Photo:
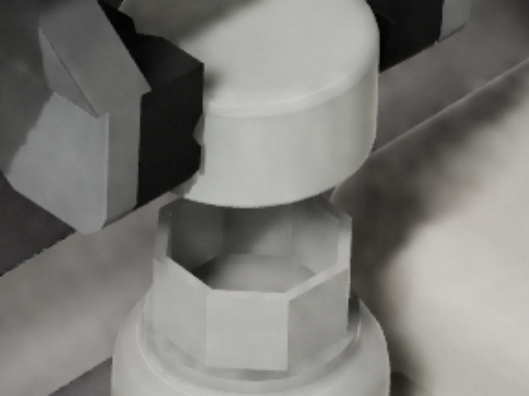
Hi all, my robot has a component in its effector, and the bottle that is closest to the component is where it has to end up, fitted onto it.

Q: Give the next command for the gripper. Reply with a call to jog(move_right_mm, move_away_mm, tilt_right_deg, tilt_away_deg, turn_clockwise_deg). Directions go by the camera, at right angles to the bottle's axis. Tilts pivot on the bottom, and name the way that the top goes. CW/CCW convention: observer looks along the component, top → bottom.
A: jog(1.2, 5.4, 0, 0, 0)
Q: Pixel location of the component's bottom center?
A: (244, 127)
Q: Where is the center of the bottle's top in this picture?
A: (253, 237)
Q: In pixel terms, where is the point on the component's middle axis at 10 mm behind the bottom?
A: (245, 56)
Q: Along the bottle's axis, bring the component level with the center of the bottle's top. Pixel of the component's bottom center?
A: (242, 266)
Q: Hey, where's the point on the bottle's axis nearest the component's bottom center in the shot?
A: (256, 99)
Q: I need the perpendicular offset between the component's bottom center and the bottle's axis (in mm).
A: 5.5 mm
